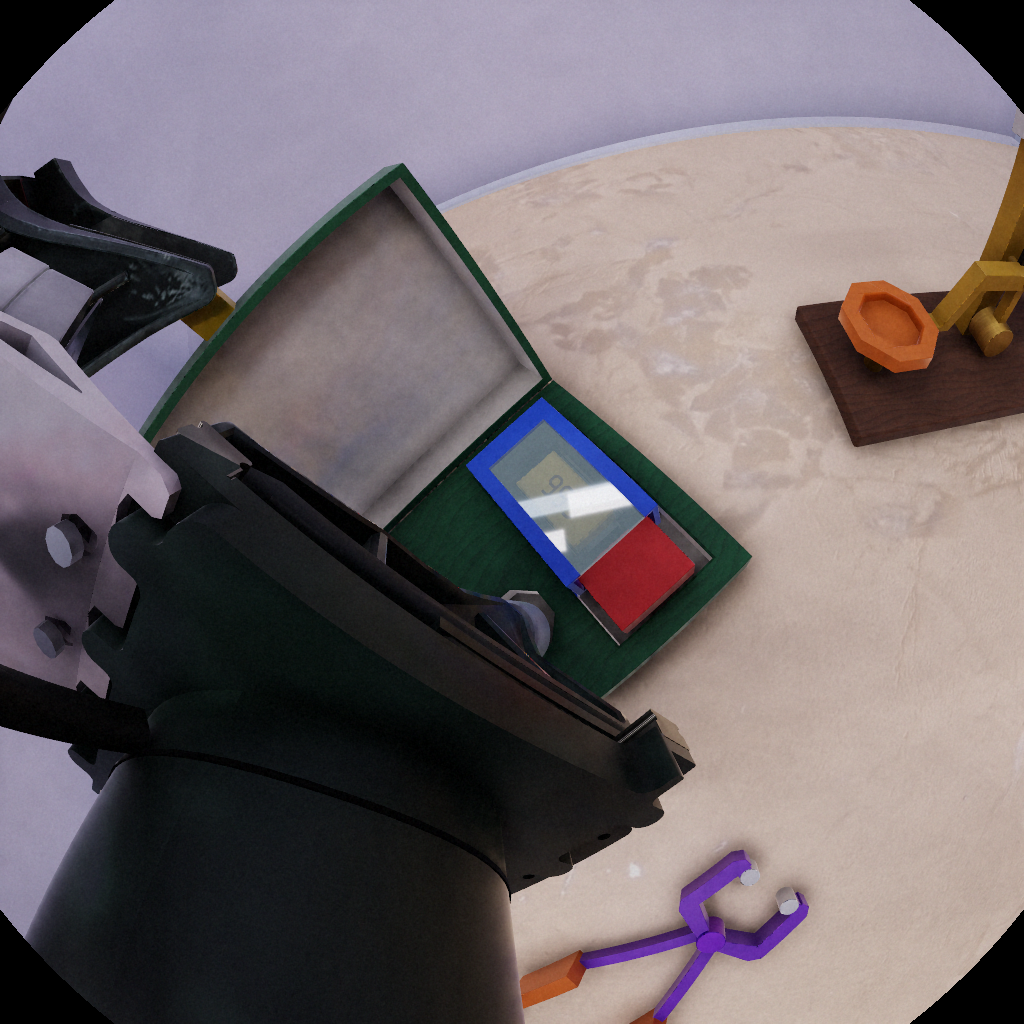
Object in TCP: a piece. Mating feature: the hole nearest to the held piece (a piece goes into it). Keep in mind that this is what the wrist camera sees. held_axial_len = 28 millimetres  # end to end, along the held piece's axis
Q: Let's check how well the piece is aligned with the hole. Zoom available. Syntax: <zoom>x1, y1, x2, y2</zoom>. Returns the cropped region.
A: <zoom>450, 560, 620, 730</zoom>
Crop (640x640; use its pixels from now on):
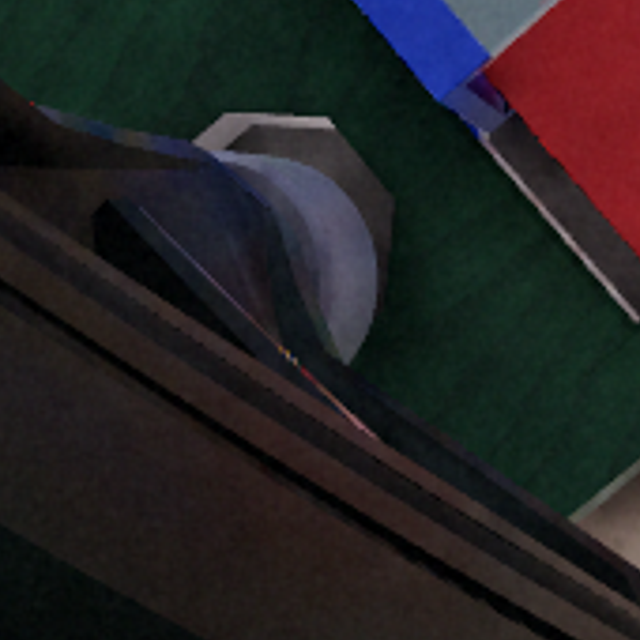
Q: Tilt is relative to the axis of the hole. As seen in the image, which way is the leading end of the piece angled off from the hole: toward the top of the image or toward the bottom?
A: top
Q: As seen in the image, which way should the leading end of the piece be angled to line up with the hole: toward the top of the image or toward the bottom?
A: bottom
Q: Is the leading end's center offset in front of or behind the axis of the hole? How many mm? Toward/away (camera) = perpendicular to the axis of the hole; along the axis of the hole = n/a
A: 3.7 mm in front
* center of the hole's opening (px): [257, 245]
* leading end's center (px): [267, 279]
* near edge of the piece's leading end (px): [378, 308]
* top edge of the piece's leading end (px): [291, 159]
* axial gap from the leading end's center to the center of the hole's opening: 4.3 mm
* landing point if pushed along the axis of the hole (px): [281, 283]
